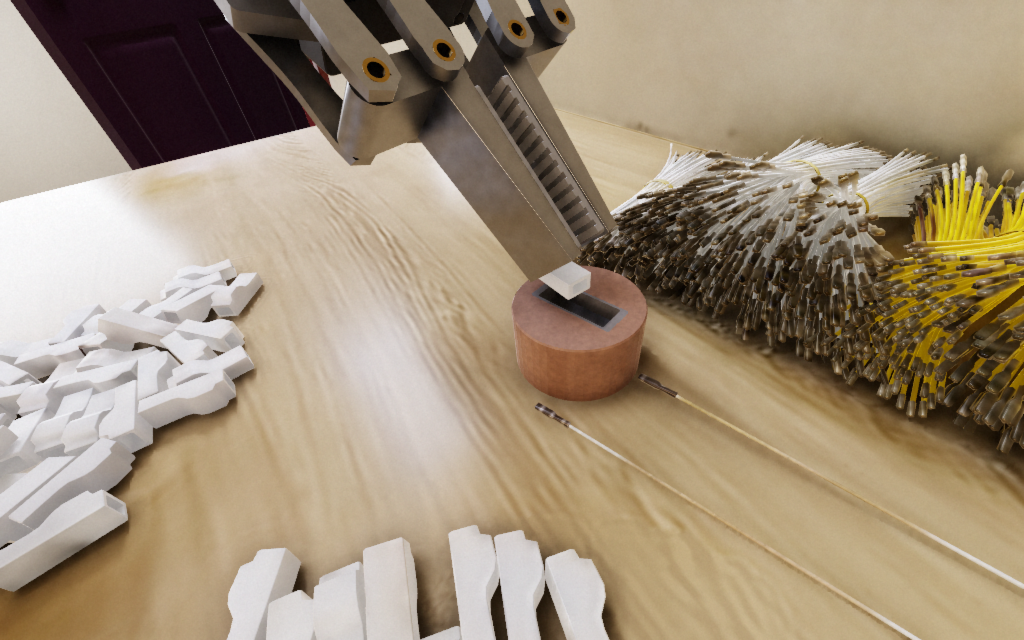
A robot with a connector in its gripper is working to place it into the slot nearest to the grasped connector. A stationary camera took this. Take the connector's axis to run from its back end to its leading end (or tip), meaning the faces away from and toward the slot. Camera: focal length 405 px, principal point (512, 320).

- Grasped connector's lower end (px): (553, 276)
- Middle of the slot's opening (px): (577, 302)
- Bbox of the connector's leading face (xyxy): [520, 255, 591, 301]
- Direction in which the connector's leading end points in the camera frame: [0.10, 0.73, 0.68]
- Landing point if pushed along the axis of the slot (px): (554, 291)
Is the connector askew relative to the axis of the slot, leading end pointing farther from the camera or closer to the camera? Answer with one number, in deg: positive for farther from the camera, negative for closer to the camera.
1
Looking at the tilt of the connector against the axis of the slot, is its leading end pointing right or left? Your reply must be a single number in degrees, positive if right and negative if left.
1
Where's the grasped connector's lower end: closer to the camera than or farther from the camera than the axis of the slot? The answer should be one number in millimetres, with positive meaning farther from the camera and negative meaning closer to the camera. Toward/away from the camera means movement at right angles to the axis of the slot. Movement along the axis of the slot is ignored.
6.4
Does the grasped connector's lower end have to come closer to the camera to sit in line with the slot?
Yes
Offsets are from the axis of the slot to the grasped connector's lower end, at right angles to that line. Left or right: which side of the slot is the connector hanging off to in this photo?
left
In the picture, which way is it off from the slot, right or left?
left
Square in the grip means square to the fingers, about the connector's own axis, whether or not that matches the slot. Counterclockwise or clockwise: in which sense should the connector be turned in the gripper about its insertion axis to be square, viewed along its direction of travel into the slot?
Counterclockwise
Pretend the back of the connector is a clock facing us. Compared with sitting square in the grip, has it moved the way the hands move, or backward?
It has moved the way the hands move, 12°.
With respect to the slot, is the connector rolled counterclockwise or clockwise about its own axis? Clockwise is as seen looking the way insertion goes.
Clockwise
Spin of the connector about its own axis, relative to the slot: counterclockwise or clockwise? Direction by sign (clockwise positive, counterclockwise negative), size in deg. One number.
12
